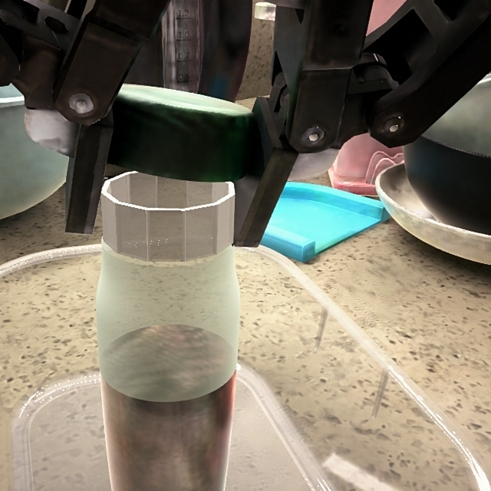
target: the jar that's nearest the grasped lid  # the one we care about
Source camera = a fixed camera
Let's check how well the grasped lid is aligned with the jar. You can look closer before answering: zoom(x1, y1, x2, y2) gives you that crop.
zoom(60, 20, 310, 270)
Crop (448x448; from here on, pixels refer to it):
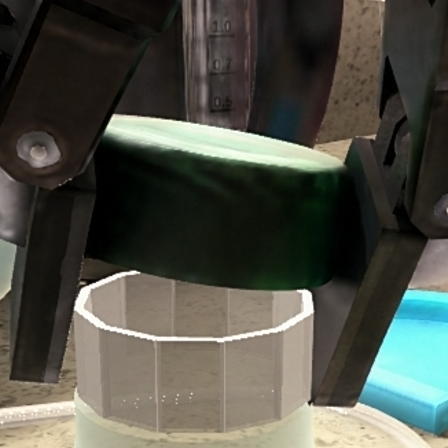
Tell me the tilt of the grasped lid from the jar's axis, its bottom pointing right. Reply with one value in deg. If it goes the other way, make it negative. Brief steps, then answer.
Bottom at (198, 254)
10 mm back along its center line: (207, 189)
If it were straight, that would be at (197, 189)
The difference has a component of 9.9 px right
At about 6.78 px/mm, that's 9.9 / 6.78 = 1.5 mm
Its back end leans asin(1.5 / 10) = 9° that way, so its bottom points left
=> -9
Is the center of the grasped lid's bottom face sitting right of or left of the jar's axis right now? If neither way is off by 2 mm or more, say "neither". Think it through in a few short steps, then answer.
Bottom at (198, 254), jar at (195, 300)
Gap along the axis ≈ 6.0 mm
Pushed straight on, it lands at (198, 292)
Its miss has a component of 3.0 px right
Scale that way ≈ 6.61 px/mm
Offset = 3.0 / 6.61 = 0.5 mm
=> neither
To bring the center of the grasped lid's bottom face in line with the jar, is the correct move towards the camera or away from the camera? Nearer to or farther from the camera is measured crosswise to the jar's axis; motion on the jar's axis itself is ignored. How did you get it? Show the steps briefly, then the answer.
Bottom at (198, 254), jar at (195, 300)
Gap along the axis ≈ 6.0 mm
Pushed straight on, it lands at (198, 292)
Its miss has a component of 7.3 px away from the camera
Scale that way ≈ 2.07 px/mm
Offset = 7.3 / 2.07 = 3.5 mm
=> Towards
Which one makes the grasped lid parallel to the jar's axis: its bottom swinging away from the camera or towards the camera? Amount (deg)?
Away, 4°
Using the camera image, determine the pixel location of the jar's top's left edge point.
(74, 299)
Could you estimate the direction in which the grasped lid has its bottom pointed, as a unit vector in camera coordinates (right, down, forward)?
[-0.18, 0.93, 0.31]
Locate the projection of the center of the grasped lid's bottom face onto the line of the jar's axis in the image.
(195, 261)
